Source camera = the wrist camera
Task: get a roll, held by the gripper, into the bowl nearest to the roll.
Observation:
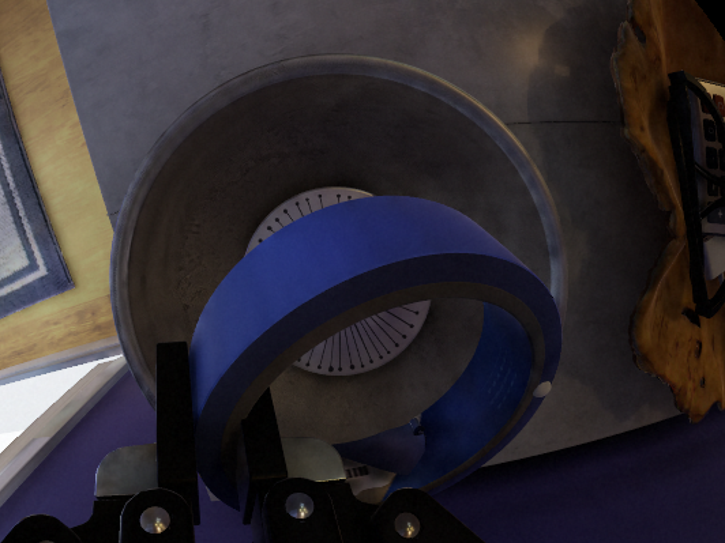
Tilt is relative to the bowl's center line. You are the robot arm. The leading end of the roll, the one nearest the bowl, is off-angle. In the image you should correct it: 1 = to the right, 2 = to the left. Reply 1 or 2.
1
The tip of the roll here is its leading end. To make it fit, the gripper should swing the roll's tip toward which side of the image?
Right
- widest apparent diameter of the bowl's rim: 439 px
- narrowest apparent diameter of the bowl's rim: 425 px
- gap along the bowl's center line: 52.2 mm
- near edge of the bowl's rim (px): x=272, y=73
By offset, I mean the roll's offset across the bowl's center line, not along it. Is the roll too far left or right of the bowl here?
right
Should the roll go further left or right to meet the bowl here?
left
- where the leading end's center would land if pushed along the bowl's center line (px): x=351, y=307
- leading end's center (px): x=364, y=362
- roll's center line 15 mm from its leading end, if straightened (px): x=369, y=387
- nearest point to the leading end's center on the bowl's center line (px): x=357, y=363
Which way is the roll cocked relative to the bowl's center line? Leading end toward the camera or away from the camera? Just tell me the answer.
toward
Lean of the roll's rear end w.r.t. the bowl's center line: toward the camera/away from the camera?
away
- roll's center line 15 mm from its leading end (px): x=383, y=404
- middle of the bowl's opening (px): x=346, y=309
